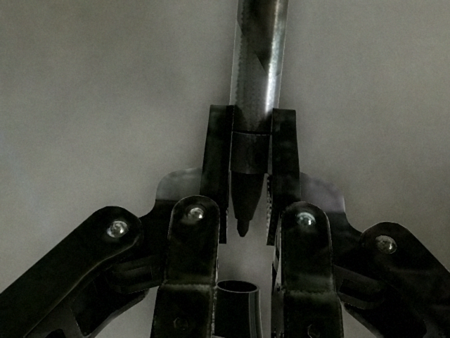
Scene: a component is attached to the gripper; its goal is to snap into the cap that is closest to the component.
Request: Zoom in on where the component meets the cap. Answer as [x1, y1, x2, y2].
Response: [160, 120, 340, 300]
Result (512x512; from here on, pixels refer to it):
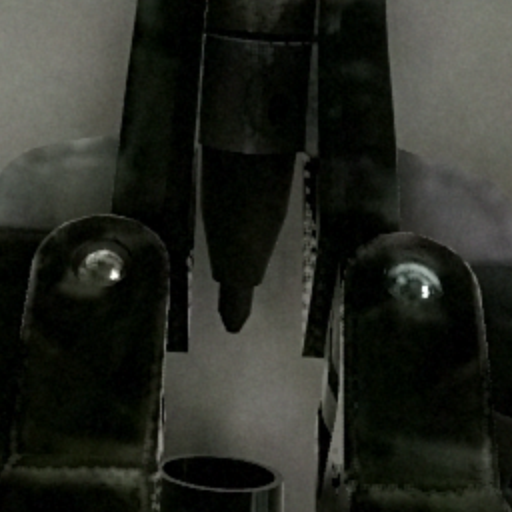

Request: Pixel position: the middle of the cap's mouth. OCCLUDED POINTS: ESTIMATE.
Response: [218, 472]

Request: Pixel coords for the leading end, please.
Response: [232, 333]

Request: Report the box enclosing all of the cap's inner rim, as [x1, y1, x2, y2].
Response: [162, 456, 275, 489]

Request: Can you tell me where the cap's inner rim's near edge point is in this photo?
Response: [217, 488]

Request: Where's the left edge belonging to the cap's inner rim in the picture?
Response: [162, 467]

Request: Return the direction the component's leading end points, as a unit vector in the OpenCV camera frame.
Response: [-0.08, 0.97, 0.23]

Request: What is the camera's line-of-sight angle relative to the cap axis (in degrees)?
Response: 75 degrees

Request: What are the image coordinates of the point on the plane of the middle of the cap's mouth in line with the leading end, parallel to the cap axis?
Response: [220, 479]

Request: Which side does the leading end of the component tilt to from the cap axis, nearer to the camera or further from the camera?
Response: Further

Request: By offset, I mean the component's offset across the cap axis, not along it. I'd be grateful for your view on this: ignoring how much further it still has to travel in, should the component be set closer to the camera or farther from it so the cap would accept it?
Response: farther
